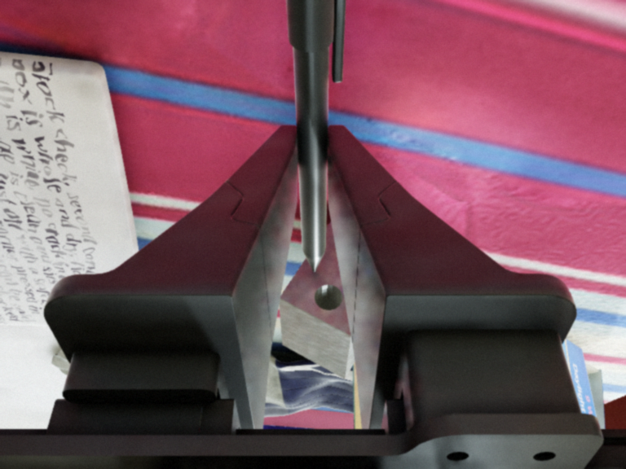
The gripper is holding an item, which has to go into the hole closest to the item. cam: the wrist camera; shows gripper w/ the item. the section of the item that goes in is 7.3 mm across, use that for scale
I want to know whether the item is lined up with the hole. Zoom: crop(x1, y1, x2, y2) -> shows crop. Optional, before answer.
crop(230, 240, 370, 380)
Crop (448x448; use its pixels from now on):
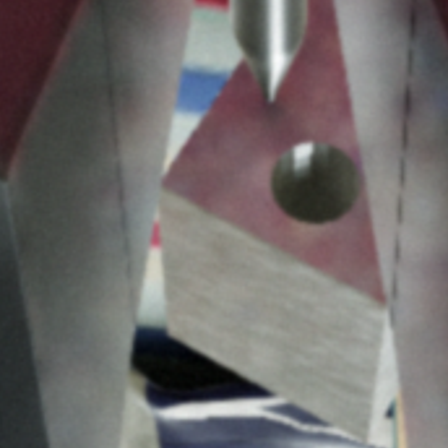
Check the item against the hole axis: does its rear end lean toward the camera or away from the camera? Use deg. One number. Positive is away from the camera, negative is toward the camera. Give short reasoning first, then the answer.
If it were straight, the item would be seen about 29° from end-on
It's seen about 28° from end-on
Its rear end leans 29 - 28 = 1° toward the camera, so its leading end points away from the camera
Answer: -1
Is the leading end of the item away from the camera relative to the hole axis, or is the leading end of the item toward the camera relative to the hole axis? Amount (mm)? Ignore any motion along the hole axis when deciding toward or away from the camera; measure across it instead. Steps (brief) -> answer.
Leading end at [269, 98], hole at [315, 182]
Gap along the axis ≈ 0.3 mm
Pushed straight in, it lands at [269, 100]
Its miss has a component of 80.4 px away from the camera
Scale that way ≈ 8.69 px/mm
Offset = 80.4 / 8.69 = 9.3 mm
Answer: 9.3 mm away
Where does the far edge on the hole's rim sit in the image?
[316, 142]
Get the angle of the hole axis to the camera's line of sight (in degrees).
27
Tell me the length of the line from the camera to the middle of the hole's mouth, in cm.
21.2 cm
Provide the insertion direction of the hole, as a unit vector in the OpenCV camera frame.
[-0.01, 0.53, 0.85]
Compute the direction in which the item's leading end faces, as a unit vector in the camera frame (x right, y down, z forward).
[0.01, 0.52, 0.86]
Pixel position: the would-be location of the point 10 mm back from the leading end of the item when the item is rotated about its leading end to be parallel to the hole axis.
[270, 50]
